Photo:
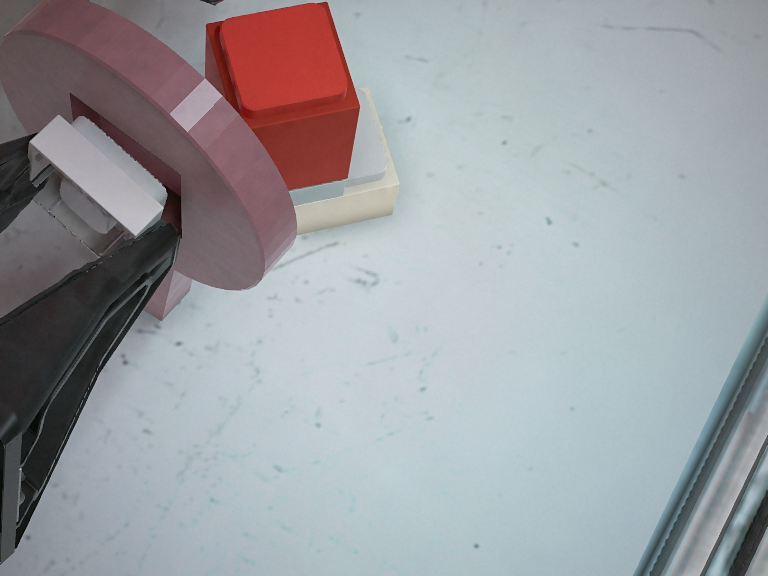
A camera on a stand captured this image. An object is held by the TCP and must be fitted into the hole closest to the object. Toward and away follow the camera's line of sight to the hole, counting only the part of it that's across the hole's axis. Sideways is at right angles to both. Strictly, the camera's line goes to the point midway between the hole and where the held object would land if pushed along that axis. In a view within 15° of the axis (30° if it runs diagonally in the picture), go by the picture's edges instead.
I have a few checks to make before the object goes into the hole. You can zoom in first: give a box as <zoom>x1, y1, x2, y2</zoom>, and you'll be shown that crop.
<zoom>0, 20, 260, 280</zoom>
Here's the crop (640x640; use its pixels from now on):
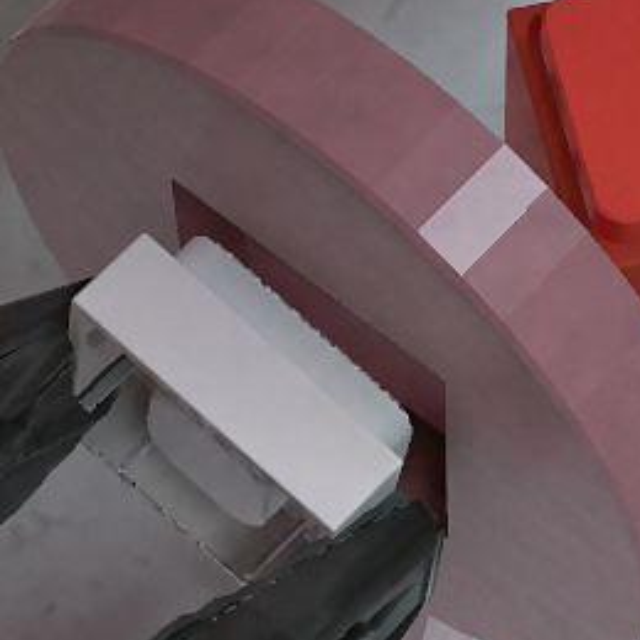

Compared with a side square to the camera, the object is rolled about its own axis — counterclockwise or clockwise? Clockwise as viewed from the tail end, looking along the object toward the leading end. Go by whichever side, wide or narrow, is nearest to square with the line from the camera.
Counterclockwise

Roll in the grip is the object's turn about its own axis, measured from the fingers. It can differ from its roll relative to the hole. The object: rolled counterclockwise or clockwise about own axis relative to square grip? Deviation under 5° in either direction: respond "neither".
Clockwise

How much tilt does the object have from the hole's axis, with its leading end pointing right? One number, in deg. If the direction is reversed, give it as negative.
1

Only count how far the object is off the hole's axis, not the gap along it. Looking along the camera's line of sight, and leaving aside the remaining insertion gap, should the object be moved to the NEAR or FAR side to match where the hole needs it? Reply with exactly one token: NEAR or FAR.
FAR

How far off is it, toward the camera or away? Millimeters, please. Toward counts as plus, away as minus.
+1.5 mm

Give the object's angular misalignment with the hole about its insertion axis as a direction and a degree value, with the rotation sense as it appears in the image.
clockwise 10 deg

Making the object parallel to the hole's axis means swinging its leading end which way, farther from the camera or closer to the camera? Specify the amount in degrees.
Farther, 1°

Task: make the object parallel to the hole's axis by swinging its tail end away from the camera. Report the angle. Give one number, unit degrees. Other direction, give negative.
-1
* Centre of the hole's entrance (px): [313, 363]
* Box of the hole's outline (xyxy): [170, 176, 448, 539]
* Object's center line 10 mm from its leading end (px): [222, 445]
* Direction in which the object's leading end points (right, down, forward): [0.62, -0.69, 0.37]
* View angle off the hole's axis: 70°
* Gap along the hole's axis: 2.5 mm
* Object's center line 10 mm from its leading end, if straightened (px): [224, 446]
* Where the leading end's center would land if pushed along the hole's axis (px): [313, 355]
